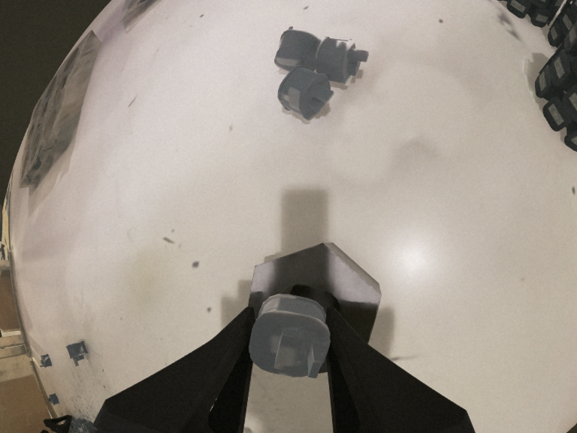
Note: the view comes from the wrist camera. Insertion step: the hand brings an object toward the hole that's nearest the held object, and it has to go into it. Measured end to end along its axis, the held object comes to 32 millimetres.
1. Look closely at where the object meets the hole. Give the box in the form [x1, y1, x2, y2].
[220, 260, 380, 420]
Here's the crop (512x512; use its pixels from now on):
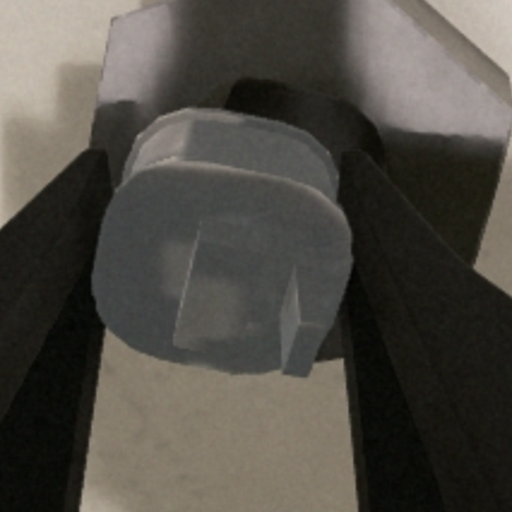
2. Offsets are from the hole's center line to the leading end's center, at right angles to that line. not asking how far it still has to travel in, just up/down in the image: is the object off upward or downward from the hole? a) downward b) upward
a
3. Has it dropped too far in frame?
Yes
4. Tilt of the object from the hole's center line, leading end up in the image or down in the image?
Up
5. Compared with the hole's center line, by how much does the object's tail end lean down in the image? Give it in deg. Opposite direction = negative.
7.7
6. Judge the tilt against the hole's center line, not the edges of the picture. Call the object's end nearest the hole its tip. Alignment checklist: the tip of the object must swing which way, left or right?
right
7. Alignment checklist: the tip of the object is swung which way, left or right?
left
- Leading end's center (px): (226, 208)
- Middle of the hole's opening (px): (277, 182)
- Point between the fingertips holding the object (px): (224, 184)
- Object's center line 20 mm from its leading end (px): (220, 279)
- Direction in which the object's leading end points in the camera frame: [0.05, -0.03, 1.00]
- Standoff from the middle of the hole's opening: 12.5 mm
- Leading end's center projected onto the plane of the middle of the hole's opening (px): (250, 184)
